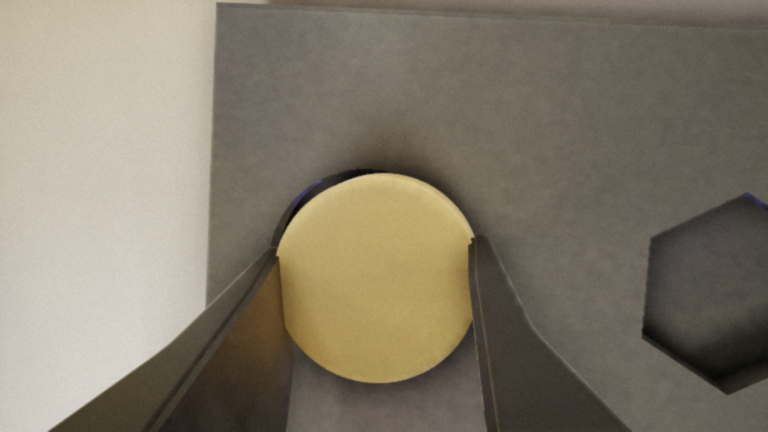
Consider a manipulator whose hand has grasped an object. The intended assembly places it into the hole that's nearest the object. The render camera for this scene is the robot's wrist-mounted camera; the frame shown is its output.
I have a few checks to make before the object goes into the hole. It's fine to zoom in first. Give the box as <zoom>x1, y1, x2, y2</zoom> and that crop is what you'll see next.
<zoom>220, 12, 640, 432</zoom>
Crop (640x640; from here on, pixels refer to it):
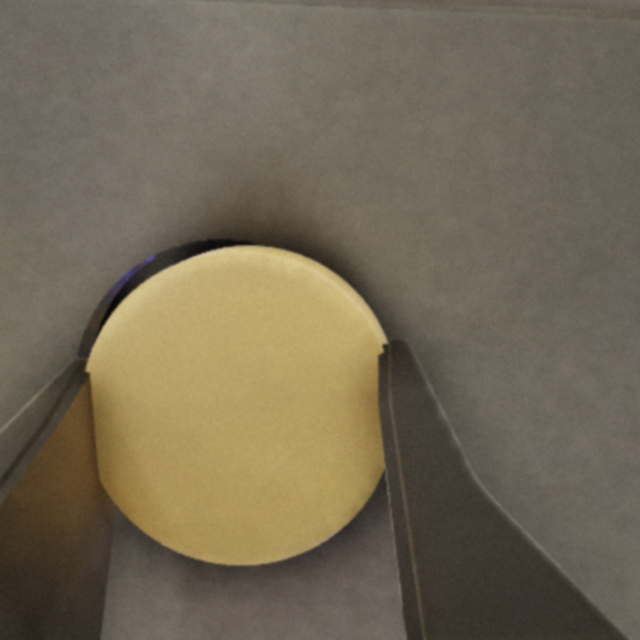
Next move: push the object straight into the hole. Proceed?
No. Move the object 3.3 mm left. Then slide it straight in.
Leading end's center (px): [250, 391]
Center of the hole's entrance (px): [221, 390]
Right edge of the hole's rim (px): [373, 392]
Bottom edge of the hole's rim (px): [221, 538]
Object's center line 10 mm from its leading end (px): [240, 405]
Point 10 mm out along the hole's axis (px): [208, 405]
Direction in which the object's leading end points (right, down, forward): [0.11, -0.09, 0.99]
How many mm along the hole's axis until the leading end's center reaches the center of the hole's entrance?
Can't tell exactly from nearly end-on: probably 0 to 5 mm. A look from the side would settle it.
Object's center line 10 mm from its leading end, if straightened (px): [239, 406]
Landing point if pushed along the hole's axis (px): [251, 390]
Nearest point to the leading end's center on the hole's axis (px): [220, 391]
